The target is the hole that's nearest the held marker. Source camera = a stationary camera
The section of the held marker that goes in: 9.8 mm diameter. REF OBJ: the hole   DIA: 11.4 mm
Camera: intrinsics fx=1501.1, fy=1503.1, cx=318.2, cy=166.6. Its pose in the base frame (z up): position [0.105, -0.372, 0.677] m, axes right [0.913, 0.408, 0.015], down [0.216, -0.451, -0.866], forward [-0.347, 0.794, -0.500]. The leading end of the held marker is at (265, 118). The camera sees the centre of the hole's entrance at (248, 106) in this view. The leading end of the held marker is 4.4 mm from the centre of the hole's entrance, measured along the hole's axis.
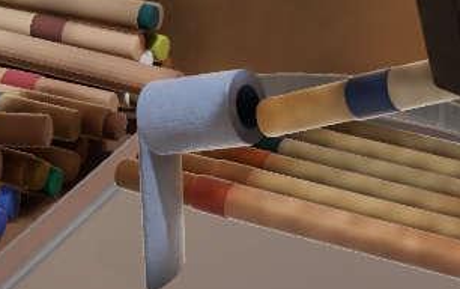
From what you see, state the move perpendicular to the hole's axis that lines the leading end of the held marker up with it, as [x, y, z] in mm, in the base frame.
[-1.1, 1.0, 3.2]
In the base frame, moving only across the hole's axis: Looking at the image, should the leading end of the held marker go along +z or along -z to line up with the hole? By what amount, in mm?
+z, 3.2 mm
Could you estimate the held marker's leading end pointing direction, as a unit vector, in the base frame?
[-0.91, -0.03, -0.41]
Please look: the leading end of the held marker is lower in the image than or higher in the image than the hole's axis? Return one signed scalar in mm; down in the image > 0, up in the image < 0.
+3.5
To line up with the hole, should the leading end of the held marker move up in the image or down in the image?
Up
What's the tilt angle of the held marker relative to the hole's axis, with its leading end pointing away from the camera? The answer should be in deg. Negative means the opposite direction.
0
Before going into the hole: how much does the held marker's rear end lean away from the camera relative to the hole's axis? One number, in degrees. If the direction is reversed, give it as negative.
0
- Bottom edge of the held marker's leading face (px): (269, 137)
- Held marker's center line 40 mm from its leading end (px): (405, 87)
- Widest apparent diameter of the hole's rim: 45 px
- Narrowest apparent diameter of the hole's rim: 24 px
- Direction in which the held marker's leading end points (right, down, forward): [-0.85, 0.17, 0.50]
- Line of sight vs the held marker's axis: 58°
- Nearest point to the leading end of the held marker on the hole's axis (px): (263, 105)
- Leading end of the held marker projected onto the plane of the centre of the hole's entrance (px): (250, 120)
